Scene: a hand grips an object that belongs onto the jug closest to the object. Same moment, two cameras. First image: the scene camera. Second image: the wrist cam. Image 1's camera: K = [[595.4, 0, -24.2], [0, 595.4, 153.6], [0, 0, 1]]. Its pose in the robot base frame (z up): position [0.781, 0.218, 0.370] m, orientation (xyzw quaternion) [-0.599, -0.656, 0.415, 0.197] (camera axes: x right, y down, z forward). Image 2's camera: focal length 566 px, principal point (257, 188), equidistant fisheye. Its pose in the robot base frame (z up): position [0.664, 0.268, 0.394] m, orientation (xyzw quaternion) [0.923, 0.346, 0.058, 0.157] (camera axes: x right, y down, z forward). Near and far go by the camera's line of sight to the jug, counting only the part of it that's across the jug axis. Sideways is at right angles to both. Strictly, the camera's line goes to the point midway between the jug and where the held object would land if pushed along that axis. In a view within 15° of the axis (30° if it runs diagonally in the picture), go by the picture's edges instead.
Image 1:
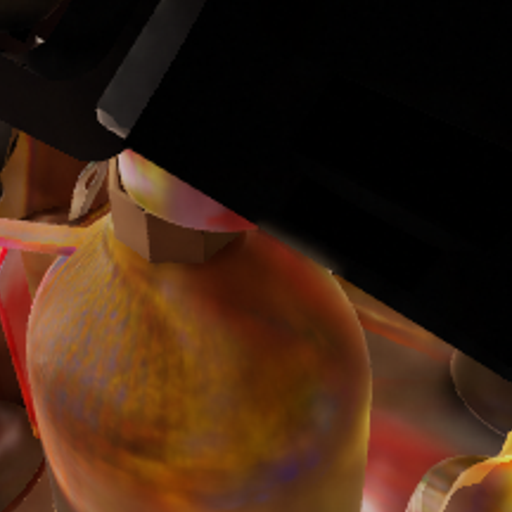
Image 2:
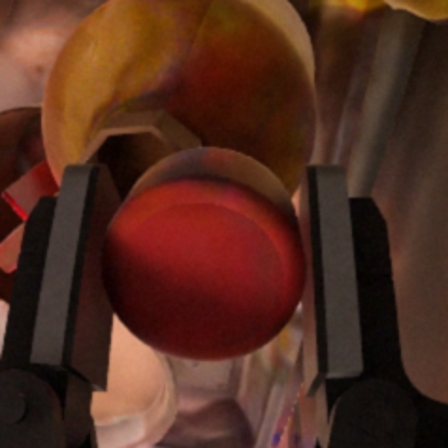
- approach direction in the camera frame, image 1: [0.24, 0.78, 0.58]
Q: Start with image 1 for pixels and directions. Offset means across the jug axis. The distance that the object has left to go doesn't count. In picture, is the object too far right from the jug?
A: Yes
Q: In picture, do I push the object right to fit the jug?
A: No
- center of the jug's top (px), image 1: (171, 169)
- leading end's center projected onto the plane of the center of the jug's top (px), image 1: (215, 218)
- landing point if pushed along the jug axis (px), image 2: (214, 208)
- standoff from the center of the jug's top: 13 mm
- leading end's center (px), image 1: (214, 170)
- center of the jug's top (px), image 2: (135, 188)
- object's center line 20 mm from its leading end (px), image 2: (202, 276)
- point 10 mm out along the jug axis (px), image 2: (125, 204)
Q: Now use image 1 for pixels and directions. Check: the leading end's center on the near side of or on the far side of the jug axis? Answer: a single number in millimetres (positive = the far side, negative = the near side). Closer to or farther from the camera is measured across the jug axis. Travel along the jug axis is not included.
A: -16
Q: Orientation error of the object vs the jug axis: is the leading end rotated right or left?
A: left
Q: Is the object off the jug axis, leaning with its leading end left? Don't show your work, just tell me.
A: yes
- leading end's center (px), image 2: (209, 232)
